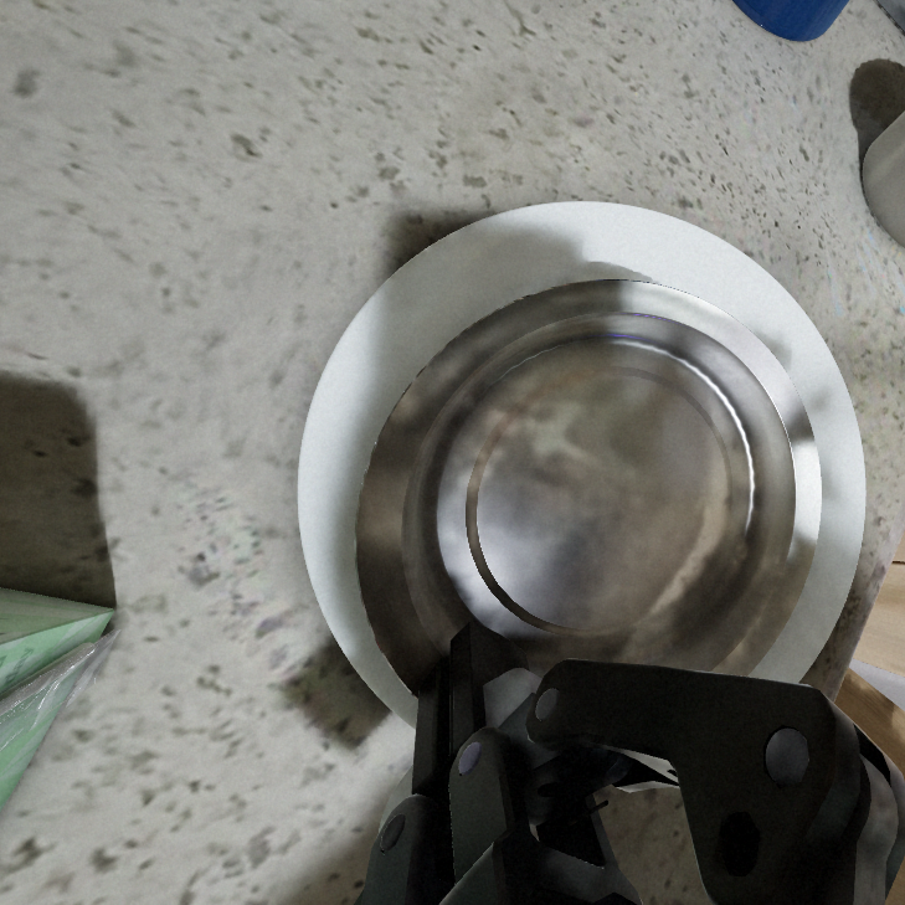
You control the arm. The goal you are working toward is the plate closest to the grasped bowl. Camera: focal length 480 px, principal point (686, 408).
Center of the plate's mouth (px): (656, 456)
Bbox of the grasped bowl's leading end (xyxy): [425, 335, 754, 668]
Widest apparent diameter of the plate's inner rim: 535 px
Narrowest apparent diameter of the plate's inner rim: 505 px
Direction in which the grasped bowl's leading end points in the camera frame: [-0.45, 0.00, 0.89]
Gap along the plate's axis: 16 mm
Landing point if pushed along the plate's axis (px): (604, 501)
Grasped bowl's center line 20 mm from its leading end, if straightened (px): (632, 497)
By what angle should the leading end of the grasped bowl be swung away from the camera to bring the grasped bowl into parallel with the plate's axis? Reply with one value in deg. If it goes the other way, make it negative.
0
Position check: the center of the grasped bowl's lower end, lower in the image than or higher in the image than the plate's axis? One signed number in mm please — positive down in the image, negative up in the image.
12
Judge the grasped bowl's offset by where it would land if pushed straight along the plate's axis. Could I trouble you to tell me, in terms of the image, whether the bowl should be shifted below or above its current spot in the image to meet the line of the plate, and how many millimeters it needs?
Above, 12 mm
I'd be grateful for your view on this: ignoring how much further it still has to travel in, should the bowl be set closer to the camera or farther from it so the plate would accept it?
farther
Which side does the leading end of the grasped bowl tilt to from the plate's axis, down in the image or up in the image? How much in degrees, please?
Up, 12°
